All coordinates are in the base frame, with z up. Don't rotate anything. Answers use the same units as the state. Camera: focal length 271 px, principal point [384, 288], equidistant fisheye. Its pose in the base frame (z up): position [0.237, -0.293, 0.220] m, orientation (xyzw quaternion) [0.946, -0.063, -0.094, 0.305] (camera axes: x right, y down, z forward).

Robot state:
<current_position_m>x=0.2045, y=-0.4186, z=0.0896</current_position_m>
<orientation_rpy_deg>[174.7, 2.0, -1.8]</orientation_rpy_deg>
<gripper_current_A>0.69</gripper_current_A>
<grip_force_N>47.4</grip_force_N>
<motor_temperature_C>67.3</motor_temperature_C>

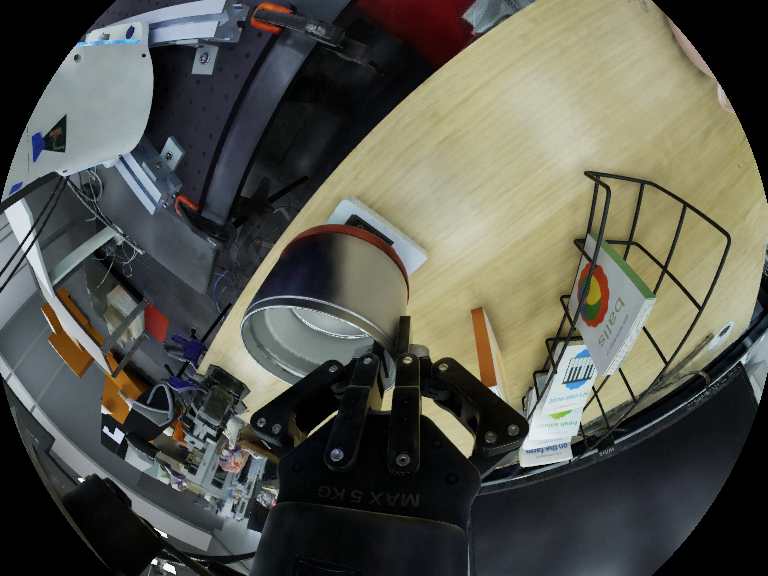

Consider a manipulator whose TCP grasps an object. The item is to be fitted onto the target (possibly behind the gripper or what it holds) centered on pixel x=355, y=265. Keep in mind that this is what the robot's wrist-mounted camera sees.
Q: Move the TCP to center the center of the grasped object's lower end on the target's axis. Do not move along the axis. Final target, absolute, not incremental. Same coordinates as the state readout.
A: x=0.2106, y=-0.4174, z=0.0896
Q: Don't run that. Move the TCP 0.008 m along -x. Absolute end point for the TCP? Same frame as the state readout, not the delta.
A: x=0.1965, y=-0.4186, z=0.0896
